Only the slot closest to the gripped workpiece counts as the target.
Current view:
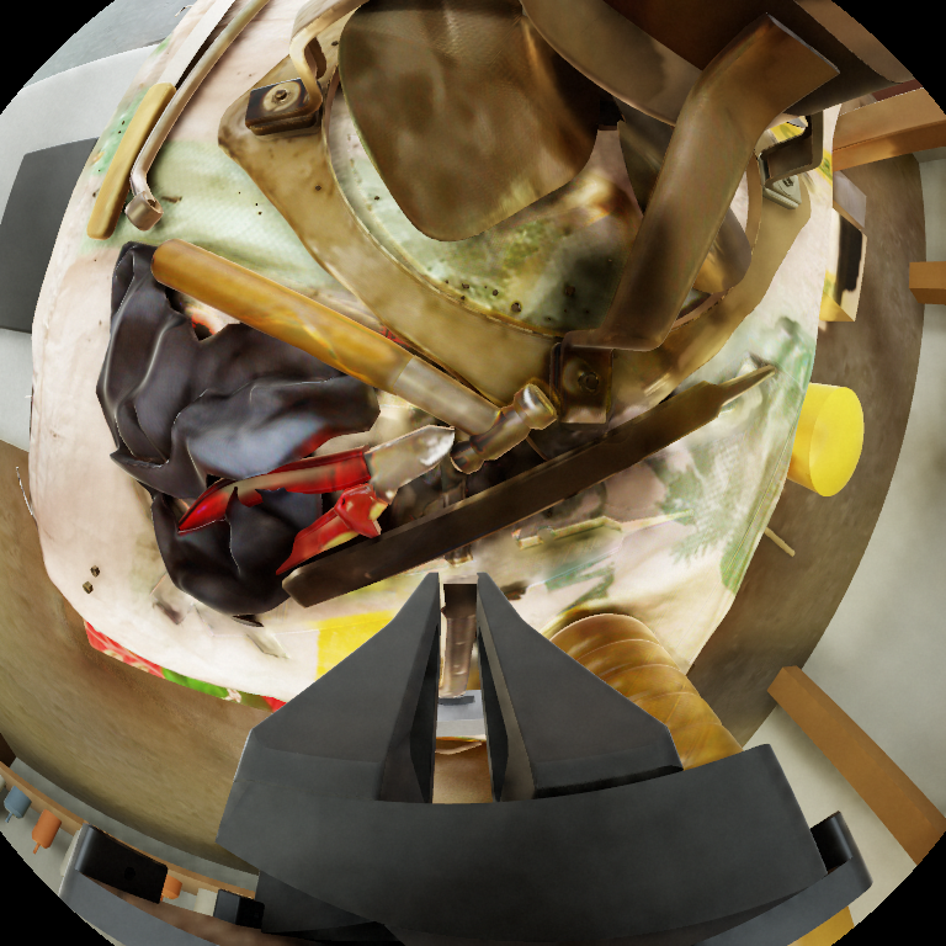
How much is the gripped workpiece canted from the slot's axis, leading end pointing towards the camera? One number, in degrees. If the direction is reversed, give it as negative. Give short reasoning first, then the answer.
If it were straight, the gripped workpiece would be seen about 20° from end-on
It's seen about 15° from end-on
Its rear end leans 20 - 15 = 5° towards the camera, so its leading end points away from the camera
=> -5
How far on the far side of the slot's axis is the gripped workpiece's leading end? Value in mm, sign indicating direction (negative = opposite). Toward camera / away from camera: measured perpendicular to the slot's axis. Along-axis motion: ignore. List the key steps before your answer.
Leading end at [447, 695], slot at [456, 700]
Gap along the axis ≈ 7.3 mm
Pushed straight in, it lands at [447, 700]
Its miss has a component of 0.6 px towards the camera
Scale that way ≈ 1.7 px/mm
Offset = 0.6 / 1.7 = 0.4 mm
=> -0.4
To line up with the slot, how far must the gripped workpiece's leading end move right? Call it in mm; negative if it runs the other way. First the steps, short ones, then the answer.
Leading end at [447, 695], slot at [456, 700]
Gap along the axis ≈ 7.3 mm
Pushed straight in, it lands at [447, 700]
Its miss has a component of 9.2 px left
Scale that way ≈ 1.9 px/mm
Offset = 9.2 / 1.9 = 4.8 mm
=> +4.8
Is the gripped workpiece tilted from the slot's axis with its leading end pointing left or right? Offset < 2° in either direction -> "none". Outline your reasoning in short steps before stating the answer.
Leading end at [447, 695]
50 mm back along its center line: [449, 665]
If it were straight, that would be at [450, 654]
The difference has a component of 0.5 px left
At about 2.46 px/mm, that's 0.5 / 2.46 = 0.2 mm
Its rear end leans asin(0.2 / 50) = 0° that way
=> none
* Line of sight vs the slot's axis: 20°
